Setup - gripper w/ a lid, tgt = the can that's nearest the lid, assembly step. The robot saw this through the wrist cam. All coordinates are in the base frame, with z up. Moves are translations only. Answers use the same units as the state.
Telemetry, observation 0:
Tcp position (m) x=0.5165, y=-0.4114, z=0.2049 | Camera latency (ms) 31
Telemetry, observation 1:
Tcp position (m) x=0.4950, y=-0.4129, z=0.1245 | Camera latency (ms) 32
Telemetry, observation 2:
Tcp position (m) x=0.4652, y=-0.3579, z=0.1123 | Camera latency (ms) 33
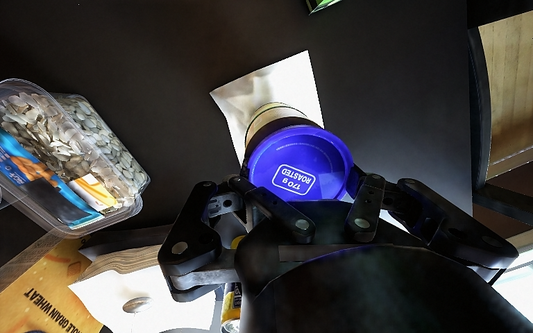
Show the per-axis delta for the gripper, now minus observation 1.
x=-0.0298, y=0.0550, z=-0.0122

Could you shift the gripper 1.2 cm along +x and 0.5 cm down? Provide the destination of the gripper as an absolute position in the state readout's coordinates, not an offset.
x=0.4772, y=-0.3579, z=0.1073

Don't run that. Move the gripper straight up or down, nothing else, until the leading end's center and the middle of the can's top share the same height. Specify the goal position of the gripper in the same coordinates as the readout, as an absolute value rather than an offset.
x=0.4652, y=-0.3579, z=0.0951
